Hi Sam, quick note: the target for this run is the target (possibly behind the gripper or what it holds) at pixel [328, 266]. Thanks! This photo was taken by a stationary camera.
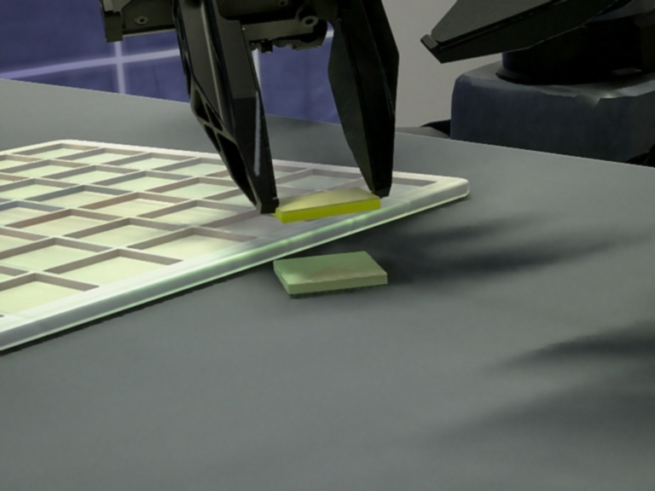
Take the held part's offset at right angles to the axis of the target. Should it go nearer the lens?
Yes
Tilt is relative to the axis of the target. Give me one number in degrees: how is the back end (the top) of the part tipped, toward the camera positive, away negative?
-4°
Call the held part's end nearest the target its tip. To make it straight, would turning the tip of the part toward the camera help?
No
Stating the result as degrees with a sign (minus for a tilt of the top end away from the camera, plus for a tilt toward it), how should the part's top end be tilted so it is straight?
+4°
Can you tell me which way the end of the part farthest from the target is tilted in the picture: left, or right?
Left
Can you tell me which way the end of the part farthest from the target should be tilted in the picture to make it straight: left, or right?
Right
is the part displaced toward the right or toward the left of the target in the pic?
toward the left
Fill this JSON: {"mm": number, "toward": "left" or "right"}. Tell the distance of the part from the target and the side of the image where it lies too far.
{"mm": 0.7, "toward": "left"}
